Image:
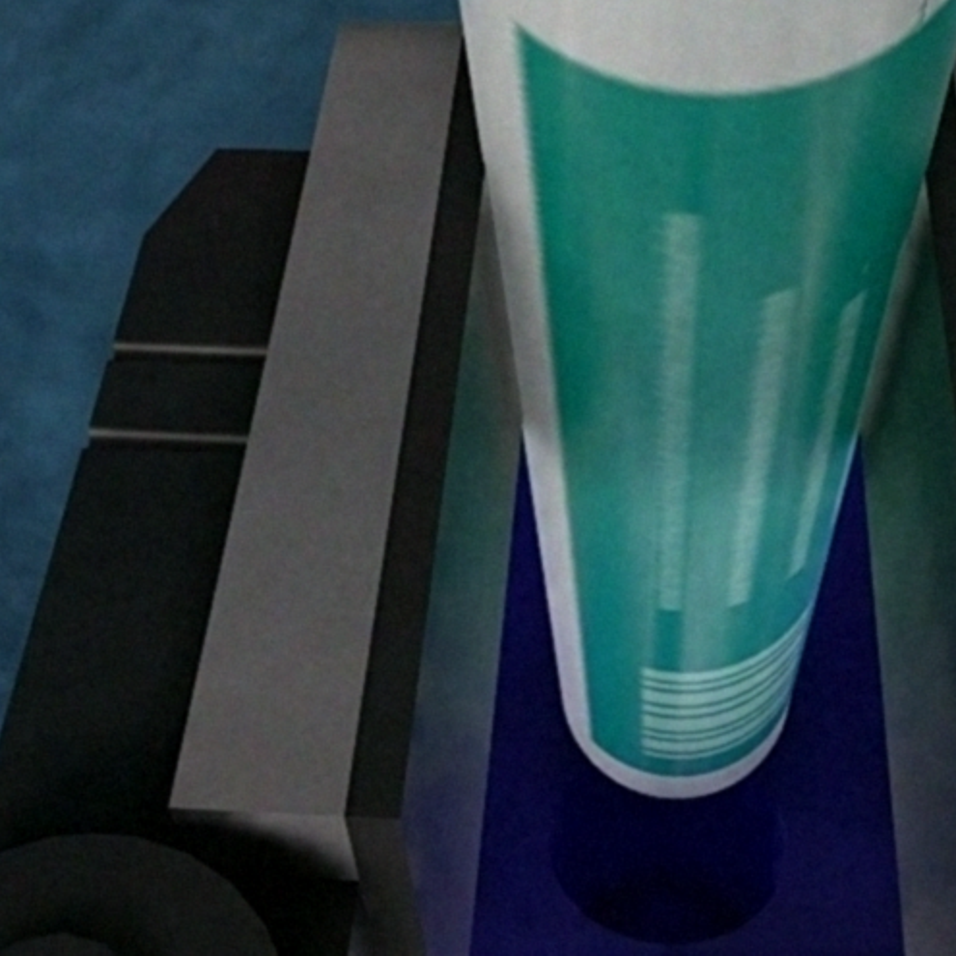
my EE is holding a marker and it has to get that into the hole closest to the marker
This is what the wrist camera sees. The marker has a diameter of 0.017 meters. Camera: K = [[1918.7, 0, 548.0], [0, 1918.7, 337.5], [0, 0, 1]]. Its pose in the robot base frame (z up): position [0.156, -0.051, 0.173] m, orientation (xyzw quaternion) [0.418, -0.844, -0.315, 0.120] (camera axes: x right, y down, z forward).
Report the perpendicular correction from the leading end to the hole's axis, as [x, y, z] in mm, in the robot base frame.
[0.2, 0.2, 4.9]

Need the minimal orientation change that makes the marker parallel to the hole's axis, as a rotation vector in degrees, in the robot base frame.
[15, 20, 0]

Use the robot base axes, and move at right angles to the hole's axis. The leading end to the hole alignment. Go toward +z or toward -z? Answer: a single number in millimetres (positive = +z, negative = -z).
4.9

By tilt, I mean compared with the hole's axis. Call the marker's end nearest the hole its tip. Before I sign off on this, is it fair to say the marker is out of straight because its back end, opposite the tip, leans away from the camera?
No

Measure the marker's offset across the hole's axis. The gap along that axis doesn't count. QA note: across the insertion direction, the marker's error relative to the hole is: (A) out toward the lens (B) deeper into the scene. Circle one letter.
B

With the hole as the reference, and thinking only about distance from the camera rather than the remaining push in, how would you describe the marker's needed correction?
Closer to the camera
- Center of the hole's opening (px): (668, 838)
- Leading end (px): (675, 686)
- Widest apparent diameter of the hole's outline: 240 px
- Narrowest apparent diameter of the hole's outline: 199 px
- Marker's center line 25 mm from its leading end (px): (680, 582)
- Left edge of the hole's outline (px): (548, 833)
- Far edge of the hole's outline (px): (670, 743)
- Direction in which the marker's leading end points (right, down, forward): [0.05, 0.43, 0.90]
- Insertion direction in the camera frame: [0.02, 0.78, 0.63]
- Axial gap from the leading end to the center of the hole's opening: 12.1 mm
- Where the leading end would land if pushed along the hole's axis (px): (671, 786)
